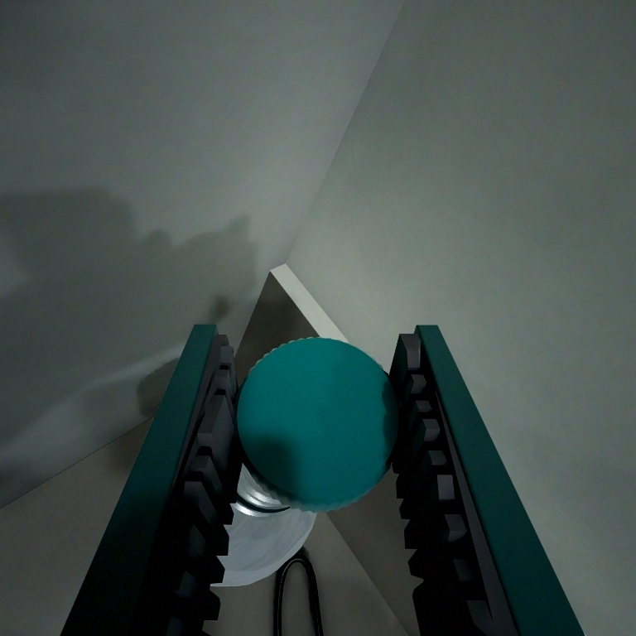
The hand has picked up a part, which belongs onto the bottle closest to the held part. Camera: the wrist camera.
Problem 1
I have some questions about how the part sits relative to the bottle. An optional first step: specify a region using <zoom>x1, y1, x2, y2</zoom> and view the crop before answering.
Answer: <zoom>190, 310, 430, 550</zoom>
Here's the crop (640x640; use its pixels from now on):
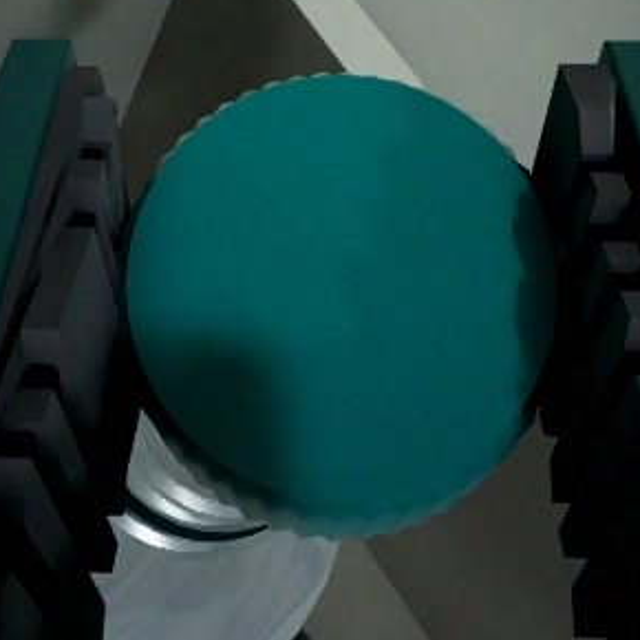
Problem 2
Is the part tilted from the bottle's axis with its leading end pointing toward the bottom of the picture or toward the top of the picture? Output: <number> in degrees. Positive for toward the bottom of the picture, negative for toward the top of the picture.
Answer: 2
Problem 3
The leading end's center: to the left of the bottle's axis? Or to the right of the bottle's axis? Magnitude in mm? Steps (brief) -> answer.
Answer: Leading end at (339, 311), bottle at (249, 367)
Gap along the axis ≈ 25.0 mm
Pushed straight on, it lands at (252, 368)
Its miss has a component of 3.7 px to the right
Scale that way ≈ 9.62 px/mm
Offset = 3.7 / 9.62 = 0.4 mm
So: right, 0.4 mm
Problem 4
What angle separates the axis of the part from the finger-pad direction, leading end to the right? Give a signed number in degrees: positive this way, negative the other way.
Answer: 0
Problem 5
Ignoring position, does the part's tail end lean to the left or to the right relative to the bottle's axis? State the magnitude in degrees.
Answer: left, 19°
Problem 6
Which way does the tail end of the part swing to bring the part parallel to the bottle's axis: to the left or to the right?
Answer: right
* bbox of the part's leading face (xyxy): [136, 129, 541, 542]
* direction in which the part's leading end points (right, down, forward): [-0.02, 0.55, 0.84]
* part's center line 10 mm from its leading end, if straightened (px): (389, 278)
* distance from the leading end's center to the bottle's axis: 0.4 mm
